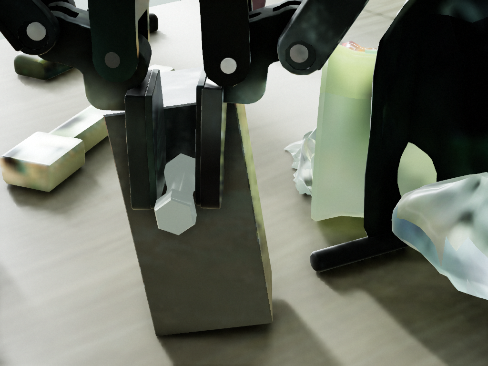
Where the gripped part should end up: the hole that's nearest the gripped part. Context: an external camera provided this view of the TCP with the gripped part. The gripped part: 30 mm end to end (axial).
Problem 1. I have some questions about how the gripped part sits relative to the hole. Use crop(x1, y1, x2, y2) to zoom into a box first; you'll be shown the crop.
crop(120, 110, 230, 220)
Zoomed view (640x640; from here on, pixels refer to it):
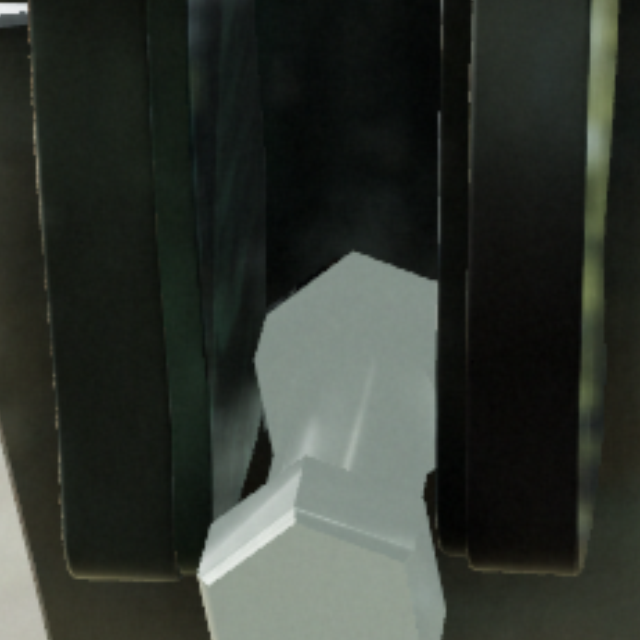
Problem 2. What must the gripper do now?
Move the gripped part 0.7 mm left and 1.9 mm farther from the camera. Then push it straight in.
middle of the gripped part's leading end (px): [374, 350]
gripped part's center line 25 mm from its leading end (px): [326, 576]
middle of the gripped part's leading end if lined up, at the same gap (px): [356, 380]
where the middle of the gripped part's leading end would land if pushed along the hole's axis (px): [377, 337]
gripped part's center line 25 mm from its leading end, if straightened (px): [334, 584]
